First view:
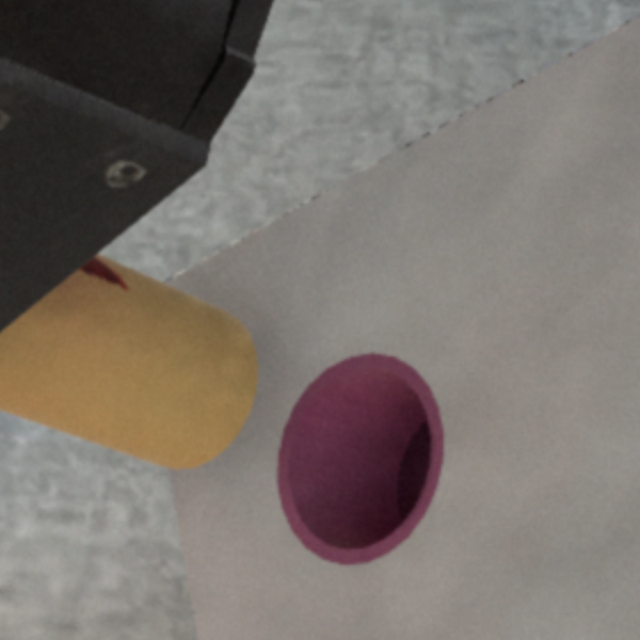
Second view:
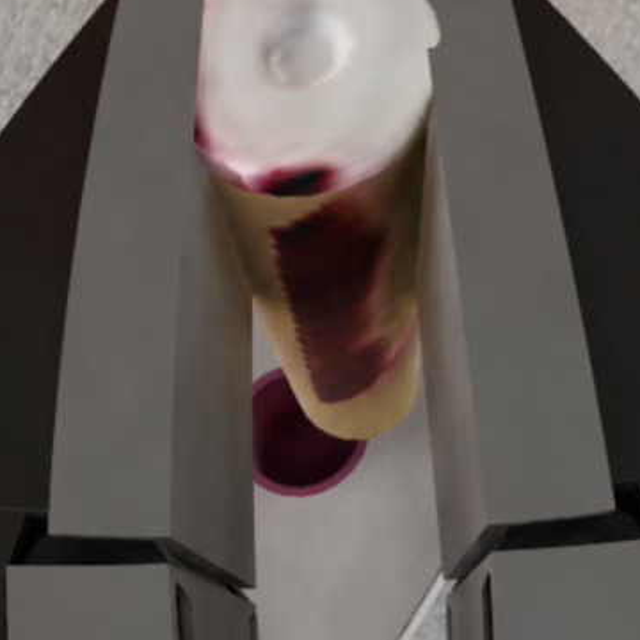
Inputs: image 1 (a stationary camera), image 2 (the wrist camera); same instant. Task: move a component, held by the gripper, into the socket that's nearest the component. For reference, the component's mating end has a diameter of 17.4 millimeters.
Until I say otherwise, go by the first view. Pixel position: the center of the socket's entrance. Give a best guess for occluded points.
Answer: (358, 458)

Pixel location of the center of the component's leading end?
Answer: (194, 388)

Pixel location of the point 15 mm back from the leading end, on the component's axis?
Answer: (95, 350)

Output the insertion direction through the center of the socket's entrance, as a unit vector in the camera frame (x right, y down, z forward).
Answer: [0.68, 0.17, 0.71]

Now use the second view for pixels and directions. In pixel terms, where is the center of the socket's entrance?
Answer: (299, 428)

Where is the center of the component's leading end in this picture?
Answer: (356, 381)

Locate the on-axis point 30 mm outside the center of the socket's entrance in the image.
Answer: (268, 354)

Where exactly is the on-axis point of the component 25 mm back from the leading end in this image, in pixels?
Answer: (345, 317)

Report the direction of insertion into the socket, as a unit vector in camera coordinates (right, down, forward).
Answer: [0.02, 0.58, 0.82]

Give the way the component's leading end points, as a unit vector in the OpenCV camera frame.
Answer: [0.01, 0.51, 0.86]

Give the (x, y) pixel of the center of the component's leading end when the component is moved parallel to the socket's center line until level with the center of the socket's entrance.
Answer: (363, 417)

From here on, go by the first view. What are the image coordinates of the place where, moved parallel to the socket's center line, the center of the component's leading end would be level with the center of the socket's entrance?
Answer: (297, 413)

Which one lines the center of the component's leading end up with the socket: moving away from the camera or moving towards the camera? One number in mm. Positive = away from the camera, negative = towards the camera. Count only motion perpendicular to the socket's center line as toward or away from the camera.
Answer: -9.8

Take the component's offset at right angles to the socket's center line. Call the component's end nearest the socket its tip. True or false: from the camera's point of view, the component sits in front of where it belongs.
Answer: False

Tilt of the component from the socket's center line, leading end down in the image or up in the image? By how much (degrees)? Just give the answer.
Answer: 4.8° down

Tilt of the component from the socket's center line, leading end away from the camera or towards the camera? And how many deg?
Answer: 1.4° away
